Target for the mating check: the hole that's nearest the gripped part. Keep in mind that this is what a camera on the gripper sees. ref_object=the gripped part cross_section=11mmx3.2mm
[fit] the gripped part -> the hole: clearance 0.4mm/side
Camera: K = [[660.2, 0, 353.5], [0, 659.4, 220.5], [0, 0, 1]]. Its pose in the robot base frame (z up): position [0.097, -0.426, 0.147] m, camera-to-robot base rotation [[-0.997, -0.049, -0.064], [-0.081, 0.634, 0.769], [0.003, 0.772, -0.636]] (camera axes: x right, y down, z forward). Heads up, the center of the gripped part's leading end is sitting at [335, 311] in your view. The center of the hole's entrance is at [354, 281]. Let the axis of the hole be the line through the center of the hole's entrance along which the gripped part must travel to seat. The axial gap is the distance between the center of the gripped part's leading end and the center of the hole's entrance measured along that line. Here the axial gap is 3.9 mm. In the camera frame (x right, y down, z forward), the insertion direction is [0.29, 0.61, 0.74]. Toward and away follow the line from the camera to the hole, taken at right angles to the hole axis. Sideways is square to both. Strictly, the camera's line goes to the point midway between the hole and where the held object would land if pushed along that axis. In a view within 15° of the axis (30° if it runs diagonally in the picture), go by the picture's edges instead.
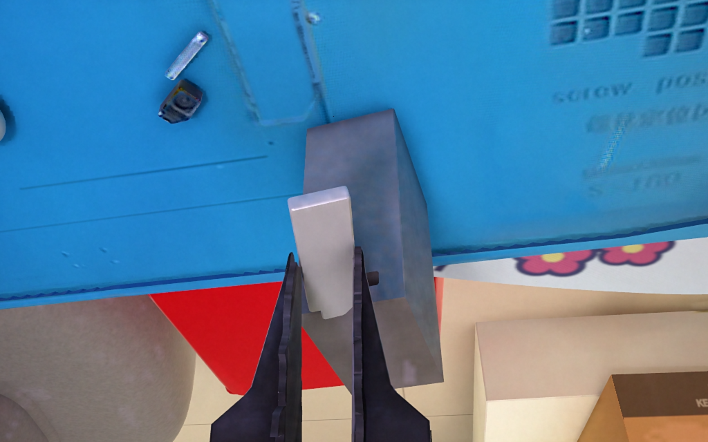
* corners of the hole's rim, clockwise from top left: [330, 279], [378, 270], [379, 284], [330, 293]
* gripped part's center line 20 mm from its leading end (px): [327, 257]
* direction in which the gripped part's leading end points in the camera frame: [0.05, 0.64, 0.76]
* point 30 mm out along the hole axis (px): [310, 201]
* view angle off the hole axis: 38 degrees
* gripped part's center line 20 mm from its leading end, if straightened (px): [303, 260]
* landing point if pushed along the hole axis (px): [340, 320]
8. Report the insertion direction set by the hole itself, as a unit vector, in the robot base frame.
[-0.37, 0.93, 0.00]
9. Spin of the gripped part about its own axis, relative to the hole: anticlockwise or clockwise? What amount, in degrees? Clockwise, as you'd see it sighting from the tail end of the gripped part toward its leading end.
14 degrees anticlockwise
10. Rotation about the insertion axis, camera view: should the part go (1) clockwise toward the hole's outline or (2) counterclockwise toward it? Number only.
1
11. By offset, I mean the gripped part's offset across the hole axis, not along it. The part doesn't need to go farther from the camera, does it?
Yes, it does.
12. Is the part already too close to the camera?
Yes
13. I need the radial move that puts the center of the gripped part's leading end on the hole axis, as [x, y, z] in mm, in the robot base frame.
[-3.0, -1.2, -9.8]
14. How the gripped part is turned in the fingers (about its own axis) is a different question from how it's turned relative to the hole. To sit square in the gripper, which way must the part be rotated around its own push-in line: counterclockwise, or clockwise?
It must be rotated clockwise, by 15 degrees.
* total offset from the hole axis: 10.3 mm
